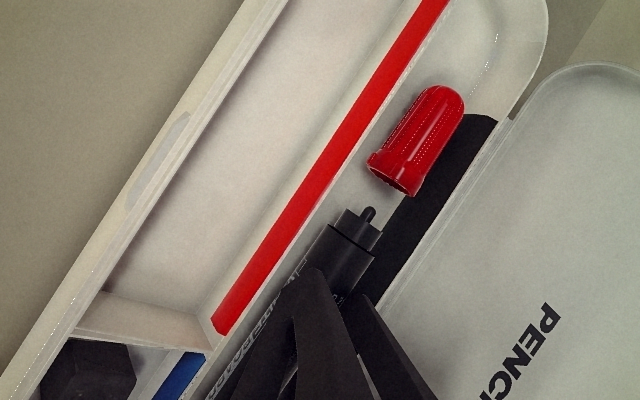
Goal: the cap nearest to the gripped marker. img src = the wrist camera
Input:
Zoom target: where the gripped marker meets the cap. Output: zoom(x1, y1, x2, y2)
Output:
zoom(280, 150, 440, 310)
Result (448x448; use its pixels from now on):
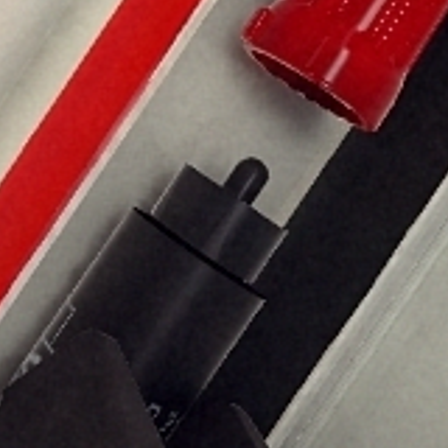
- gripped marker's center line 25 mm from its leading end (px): [134, 343]
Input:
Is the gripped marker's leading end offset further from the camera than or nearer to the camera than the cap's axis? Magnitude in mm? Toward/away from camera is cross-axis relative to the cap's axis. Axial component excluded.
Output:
Hard to tell from this view: somewhere between 10.0 mm nearer and 2.0 mm further. I'd look again from closer, or from another side.
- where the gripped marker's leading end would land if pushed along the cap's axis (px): [310, 87]
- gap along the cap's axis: 9.7 mm
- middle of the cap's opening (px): [306, 87]
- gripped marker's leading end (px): [261, 159]
